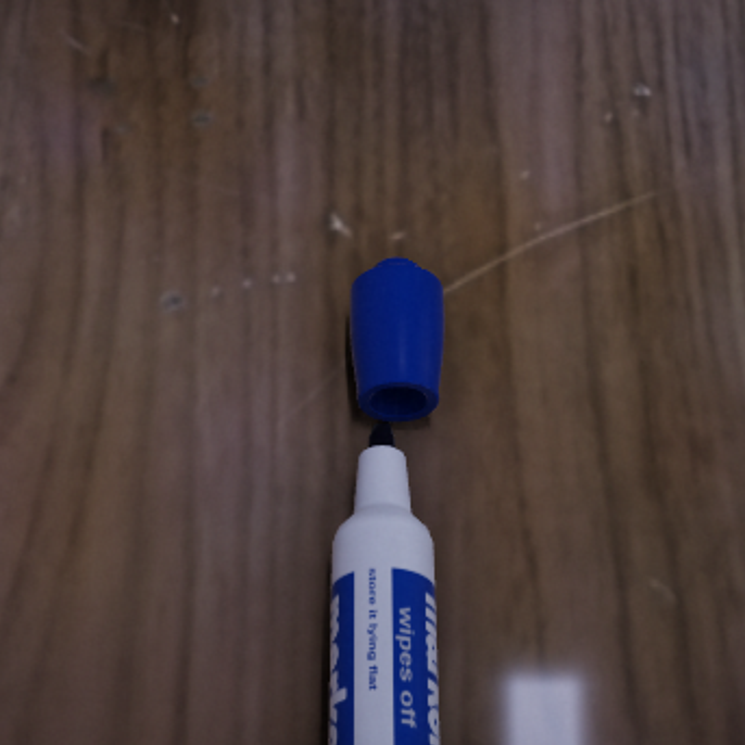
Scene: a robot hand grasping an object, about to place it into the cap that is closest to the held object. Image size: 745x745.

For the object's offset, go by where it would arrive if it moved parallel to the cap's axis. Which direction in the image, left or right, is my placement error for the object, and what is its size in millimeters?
Left, 4 mm
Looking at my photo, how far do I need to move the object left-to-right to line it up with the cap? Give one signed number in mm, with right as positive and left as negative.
+4 mm
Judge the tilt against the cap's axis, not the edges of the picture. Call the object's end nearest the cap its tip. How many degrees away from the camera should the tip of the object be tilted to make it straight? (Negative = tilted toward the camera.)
-7.5°
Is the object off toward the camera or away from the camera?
away from the camera
